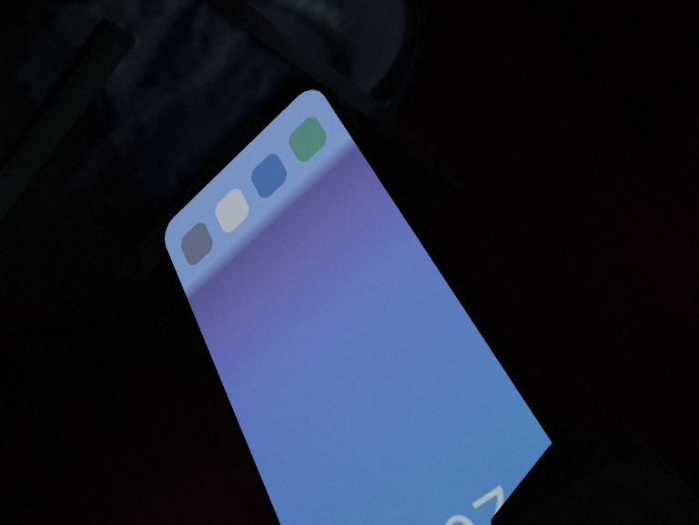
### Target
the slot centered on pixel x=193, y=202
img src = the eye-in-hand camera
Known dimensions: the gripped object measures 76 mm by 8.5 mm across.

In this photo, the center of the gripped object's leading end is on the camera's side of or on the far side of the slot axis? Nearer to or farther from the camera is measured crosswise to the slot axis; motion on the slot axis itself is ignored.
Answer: Camera's side

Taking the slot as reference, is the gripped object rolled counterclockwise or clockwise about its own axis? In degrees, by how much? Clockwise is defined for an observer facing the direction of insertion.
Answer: Clockwise, 5 degrees

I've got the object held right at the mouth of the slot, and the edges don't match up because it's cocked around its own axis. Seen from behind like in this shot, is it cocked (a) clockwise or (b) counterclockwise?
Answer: a

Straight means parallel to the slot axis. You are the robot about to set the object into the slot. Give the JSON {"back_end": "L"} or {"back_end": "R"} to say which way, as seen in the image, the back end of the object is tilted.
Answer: {"back_end": "R"}

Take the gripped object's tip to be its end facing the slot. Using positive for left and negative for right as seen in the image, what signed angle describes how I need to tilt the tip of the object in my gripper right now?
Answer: -6°

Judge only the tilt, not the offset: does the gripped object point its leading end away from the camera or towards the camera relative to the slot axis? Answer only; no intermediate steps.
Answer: Towards

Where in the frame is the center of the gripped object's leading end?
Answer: (239, 158)

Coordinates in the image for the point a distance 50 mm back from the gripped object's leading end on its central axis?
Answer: (302, 278)

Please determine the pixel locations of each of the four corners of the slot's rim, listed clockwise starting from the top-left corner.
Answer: (255, 111), (280, 126), (140, 281), (114, 272)

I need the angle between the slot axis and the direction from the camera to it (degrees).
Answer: 41 degrees

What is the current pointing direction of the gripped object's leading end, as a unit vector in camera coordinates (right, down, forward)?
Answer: [-0.43, -0.75, 0.50]

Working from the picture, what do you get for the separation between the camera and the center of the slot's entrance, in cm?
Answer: 24.3 cm

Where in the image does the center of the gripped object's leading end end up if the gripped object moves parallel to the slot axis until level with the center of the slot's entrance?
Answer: (237, 152)

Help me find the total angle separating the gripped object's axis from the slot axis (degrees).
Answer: 11 degrees
